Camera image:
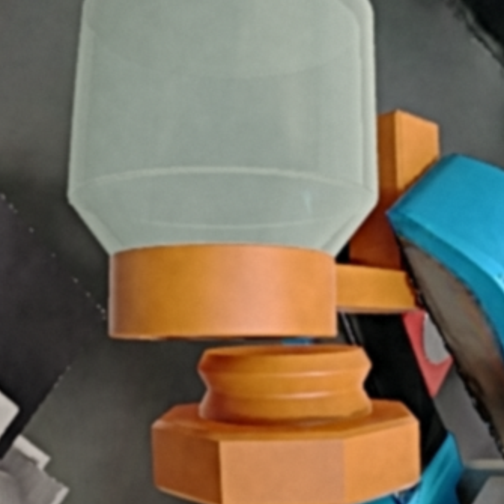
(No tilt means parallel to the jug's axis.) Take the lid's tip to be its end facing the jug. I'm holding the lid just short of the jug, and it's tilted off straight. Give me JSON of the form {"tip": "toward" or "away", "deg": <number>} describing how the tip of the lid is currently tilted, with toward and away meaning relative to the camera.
{"tip": "toward", "deg": 4}
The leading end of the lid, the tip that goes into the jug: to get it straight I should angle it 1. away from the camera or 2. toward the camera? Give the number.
1
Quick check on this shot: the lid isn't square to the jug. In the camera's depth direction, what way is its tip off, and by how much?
Toward the camera, 4°
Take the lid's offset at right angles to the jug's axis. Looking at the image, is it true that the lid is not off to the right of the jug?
No
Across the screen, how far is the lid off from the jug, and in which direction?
11 mm to the right
